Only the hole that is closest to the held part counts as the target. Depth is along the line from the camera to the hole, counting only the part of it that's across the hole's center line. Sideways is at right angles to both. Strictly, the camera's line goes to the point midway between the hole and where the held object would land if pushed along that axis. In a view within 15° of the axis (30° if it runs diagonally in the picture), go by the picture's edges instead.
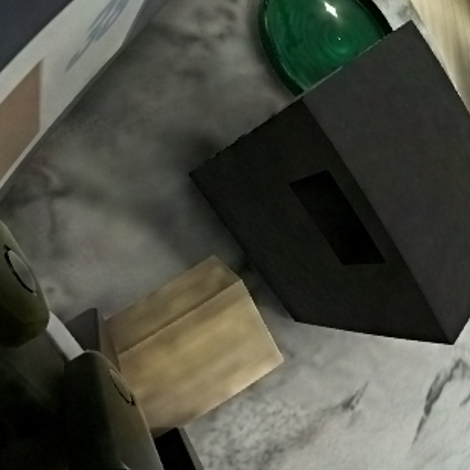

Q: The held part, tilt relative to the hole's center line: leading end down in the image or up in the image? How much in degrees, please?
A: down, 9 deg
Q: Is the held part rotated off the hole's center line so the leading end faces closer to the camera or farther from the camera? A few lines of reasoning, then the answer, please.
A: If it were straight, the held part would be seen about 74° from end-on
It's seen about 82° from end-on
Its rear end leans 82 - 74 = 8° farther from the camera, so its leading end points closer to the camera
Final answer: closer
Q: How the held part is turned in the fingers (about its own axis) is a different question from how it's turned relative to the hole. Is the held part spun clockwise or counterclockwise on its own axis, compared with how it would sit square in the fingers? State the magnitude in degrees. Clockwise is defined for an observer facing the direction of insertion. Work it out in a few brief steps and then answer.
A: Across its leading end, its midline runs from (226, 265) to (269, 345)
Square in the fingers, that would run from (222, 261) to (274, 350)
So it's rolled about 11° clockwise
Final answer: clockwise, 11 deg
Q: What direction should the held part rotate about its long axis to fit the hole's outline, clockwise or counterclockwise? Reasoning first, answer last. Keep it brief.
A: Across its leading end, its midline runs from (226, 265) to (269, 345)
Matched to the hole, that would run from (220, 260) to (276, 352)
So it's rolled about 18° clockwise
Final answer: counterclockwise
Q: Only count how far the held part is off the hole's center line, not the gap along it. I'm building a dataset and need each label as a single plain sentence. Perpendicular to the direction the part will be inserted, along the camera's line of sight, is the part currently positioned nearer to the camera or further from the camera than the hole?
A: It is positioned nearer to the camera.
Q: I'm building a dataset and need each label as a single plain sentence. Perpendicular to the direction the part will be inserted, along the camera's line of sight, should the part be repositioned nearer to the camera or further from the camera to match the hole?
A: It should be repositioned further from the camera.
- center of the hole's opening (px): (336, 222)
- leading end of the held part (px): (249, 308)
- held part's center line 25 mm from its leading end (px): (152, 370)
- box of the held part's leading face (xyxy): [213, 253, 285, 361]
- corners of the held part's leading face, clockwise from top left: (213, 253), (241, 278), (285, 361), (255, 331)
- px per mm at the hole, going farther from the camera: 2.1
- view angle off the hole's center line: 57 deg
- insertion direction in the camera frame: [0.73, -0.55, 0.41]
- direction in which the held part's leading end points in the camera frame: [0.84, -0.49, 0.24]
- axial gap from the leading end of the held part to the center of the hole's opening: 32.6 mm
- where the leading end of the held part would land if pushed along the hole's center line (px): (339, 220)
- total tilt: 12 deg
